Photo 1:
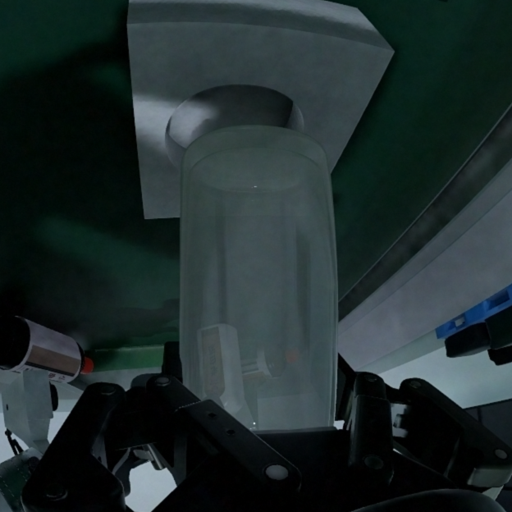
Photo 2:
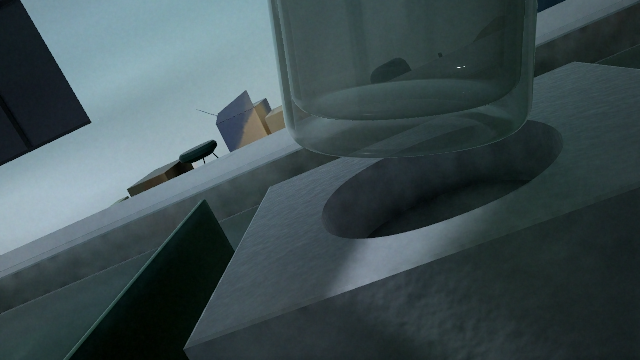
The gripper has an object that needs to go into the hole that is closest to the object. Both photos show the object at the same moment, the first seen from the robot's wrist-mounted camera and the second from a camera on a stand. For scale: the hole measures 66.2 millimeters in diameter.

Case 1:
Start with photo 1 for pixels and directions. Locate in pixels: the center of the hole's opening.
[235, 139]
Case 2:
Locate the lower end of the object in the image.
[253, 157]
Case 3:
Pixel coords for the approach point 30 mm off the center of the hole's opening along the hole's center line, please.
[245, 186]
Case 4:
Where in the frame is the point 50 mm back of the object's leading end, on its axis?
[257, 265]
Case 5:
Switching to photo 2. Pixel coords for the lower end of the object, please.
[402, 123]
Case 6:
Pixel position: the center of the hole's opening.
[430, 171]
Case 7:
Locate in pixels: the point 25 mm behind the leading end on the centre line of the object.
[397, 31]
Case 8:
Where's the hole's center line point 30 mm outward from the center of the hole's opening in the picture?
[390, 70]
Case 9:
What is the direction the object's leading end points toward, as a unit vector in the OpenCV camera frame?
[0.11, 0.93, 0.35]
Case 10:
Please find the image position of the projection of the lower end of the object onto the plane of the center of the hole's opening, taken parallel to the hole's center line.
[419, 168]
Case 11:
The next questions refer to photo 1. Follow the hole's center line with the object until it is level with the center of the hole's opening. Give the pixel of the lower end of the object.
[248, 136]
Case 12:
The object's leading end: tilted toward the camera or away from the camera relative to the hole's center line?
toward
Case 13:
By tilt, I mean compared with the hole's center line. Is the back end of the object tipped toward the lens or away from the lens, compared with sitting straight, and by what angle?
Away from the lens, 16°
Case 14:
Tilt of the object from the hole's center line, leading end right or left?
right
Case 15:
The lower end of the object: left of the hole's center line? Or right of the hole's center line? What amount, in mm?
right, 6.4 mm
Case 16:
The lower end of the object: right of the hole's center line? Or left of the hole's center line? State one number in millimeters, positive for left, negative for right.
-6.4
